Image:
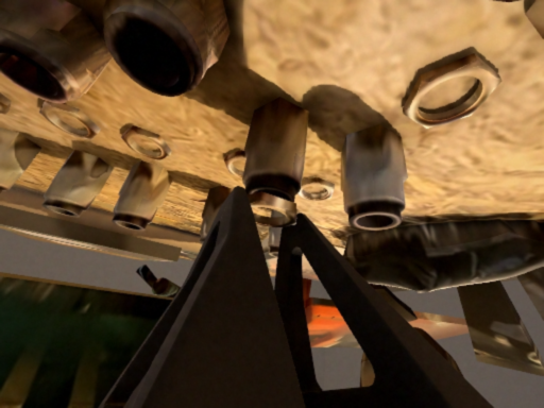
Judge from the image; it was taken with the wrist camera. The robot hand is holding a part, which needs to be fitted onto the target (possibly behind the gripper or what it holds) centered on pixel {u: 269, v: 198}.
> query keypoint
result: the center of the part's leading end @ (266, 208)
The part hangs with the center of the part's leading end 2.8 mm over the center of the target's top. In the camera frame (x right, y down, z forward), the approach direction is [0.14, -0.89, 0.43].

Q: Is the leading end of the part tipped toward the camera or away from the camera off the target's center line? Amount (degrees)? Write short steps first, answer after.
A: Leading end at (266, 208)
10 mm back along its center line: (262, 230)
If it were straight, that would be at (263, 230)
The difference has a component of 0.1 px away from the camera
At about 0.77 px/mm, that's 0.1 / 0.77 = 0.1 mm
Its rear end leans asin(0.1 / 10) = 1° that way, so its leading end points toward the camera
=> Toward, 1°
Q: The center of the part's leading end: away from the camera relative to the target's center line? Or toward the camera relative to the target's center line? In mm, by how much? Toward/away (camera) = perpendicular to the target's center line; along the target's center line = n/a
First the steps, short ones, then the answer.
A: Leading end at (266, 208), target at (269, 198)
Gap along the axis ≈ 2.8 mm
Pushed straight on, it lands at (267, 202)
Its miss has a component of 4.0 px away from the camera
Scale that way ≈ 1.05 px/mm
Offset = 4.0 / 1.05 = 3.8 mm
=> Away, 3.8 mm
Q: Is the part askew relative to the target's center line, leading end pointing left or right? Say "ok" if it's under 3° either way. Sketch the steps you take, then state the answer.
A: Leading end at (266, 208)
10 mm back along its center line: (262, 230)
If it were straight, that would be at (263, 230)
The difference has a component of 0.3 px left
At about 2.46 px/mm, that's 0.3 / 2.46 = 0.1 mm
Its rear end leans asin(0.1 / 10) = 1° that way, so its leading end points right
=> ok
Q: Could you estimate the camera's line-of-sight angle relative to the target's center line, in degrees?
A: 63°
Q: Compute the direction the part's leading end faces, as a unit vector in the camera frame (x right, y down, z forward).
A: [0.15, -0.89, 0.42]
